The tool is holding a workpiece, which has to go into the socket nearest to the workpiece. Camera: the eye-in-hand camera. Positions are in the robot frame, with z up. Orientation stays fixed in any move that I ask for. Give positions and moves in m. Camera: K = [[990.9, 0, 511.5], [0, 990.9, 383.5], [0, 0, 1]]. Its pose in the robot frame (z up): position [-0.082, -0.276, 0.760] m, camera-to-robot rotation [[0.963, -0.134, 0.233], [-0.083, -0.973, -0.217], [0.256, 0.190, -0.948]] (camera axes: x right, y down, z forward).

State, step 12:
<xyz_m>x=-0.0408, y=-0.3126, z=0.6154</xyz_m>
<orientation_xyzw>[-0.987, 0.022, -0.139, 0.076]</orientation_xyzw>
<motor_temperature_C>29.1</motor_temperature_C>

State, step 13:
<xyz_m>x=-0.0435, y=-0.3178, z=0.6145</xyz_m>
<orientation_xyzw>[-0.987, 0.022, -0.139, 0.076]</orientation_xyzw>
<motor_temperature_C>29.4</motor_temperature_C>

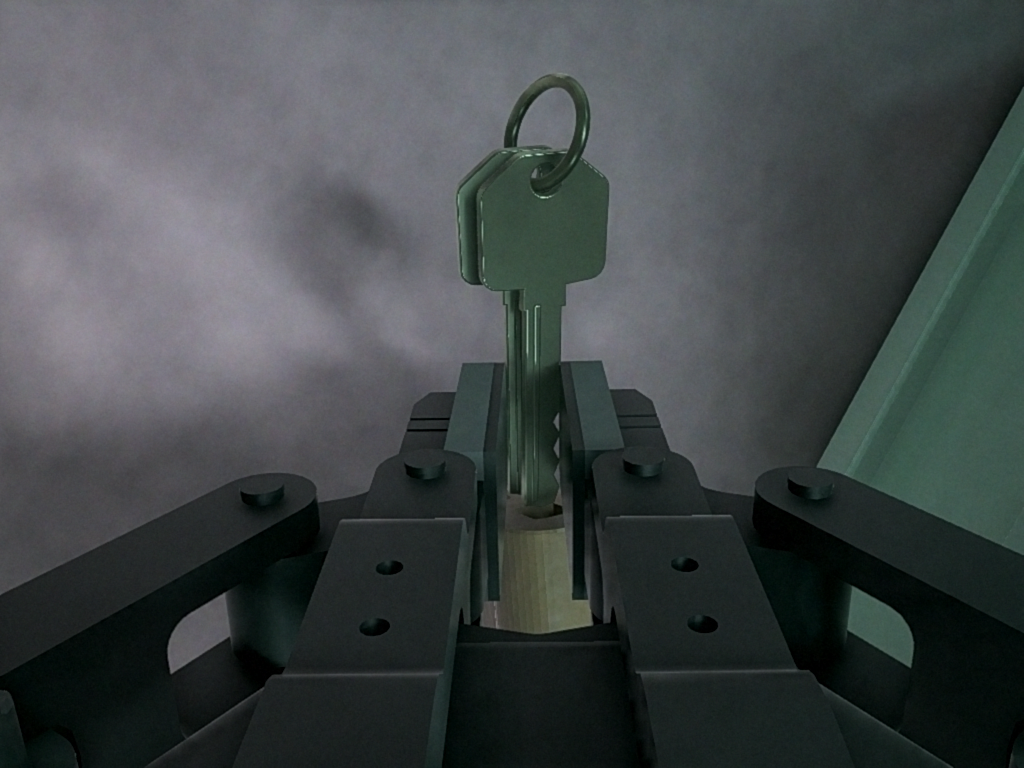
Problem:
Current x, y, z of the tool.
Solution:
x=-0.0435, y=-0.3178, z=0.6145

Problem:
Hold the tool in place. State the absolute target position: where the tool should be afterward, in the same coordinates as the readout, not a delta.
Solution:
x=-0.0435, y=-0.3178, z=0.6145

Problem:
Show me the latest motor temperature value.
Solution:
29.4 C
